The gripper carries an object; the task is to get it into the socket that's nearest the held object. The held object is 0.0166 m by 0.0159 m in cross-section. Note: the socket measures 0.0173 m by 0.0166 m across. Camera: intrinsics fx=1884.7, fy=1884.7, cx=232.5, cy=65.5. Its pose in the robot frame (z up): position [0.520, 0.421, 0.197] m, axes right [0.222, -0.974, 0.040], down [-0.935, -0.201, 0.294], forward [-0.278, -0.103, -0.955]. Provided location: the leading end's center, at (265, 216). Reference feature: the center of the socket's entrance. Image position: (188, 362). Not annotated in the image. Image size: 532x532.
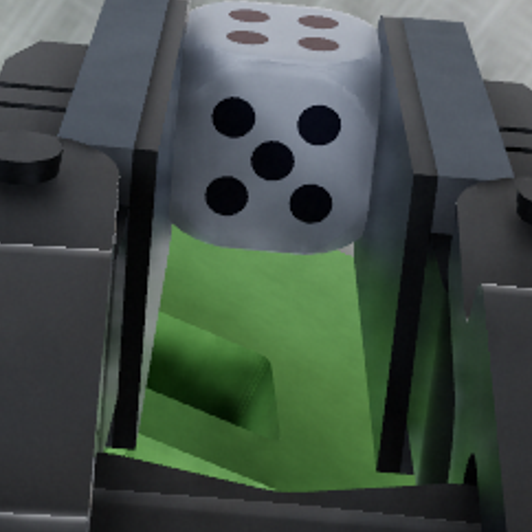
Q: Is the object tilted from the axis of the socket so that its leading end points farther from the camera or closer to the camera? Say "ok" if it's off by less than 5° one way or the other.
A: farther

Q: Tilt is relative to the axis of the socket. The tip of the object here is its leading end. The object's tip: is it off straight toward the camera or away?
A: Away, by 7.5°.

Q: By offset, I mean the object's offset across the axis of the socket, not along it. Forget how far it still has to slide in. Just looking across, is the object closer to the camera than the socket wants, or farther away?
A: closer

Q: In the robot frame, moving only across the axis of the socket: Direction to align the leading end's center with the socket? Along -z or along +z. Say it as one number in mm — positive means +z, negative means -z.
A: -3.6

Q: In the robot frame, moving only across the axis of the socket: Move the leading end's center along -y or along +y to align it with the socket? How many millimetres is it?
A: 0.7 mm -y

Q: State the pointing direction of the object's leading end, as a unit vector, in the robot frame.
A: [-0.99, -0.14, -0.05]

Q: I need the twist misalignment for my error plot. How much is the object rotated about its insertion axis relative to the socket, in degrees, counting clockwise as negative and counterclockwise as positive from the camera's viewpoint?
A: -3.6°

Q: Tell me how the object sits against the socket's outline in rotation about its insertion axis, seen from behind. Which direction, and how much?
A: Clockwise, 3.6 degrees

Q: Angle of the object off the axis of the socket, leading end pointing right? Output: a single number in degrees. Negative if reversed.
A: 19.8
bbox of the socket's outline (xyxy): [96, 287, 281, 444]
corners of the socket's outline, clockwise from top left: (101, 287), (270, 358), (281, 444), (96, 367)
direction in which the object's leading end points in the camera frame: [-0.08, 0.94, 0.33]
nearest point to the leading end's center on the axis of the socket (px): (270, 204)
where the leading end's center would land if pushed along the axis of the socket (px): (181, 377)
